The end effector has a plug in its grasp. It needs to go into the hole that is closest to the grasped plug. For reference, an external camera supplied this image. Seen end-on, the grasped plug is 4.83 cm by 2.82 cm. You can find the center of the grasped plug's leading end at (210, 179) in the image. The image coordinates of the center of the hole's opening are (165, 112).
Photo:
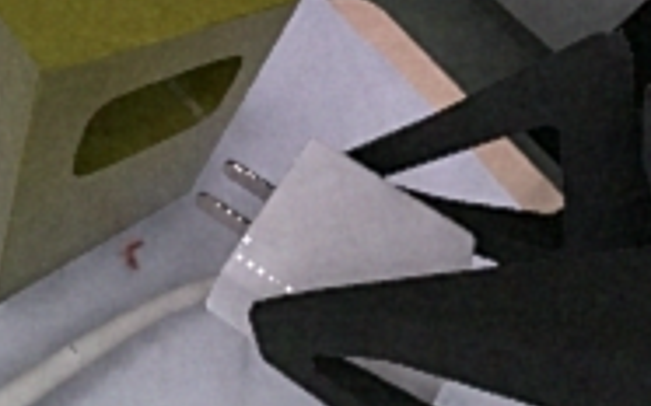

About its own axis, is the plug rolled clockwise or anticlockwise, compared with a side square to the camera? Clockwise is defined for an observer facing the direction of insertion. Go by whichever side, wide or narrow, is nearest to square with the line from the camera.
Clockwise

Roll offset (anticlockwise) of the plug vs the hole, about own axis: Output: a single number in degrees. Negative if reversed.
+5.8

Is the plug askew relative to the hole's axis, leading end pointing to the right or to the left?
Left

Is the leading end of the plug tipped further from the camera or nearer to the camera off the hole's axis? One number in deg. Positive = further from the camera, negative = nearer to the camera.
-4.8

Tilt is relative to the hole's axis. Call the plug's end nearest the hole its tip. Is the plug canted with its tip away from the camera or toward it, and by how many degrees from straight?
Tip toward the camera, 4.8°

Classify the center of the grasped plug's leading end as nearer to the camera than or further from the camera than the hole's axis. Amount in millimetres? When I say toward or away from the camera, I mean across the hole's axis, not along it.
Hard to tell from this view: somewhere between 0 mm and 11 mm further. I'd look again from closer, or from another side.

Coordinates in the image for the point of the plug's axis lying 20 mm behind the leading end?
(275, 222)

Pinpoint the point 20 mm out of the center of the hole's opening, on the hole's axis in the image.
(212, 168)

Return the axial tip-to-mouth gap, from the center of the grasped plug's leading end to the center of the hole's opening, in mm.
21 mm

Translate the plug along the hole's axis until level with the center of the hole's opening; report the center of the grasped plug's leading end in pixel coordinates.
(161, 121)

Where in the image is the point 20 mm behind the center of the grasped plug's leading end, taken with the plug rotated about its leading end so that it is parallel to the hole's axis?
(261, 240)

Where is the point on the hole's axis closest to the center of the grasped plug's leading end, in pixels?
(215, 171)
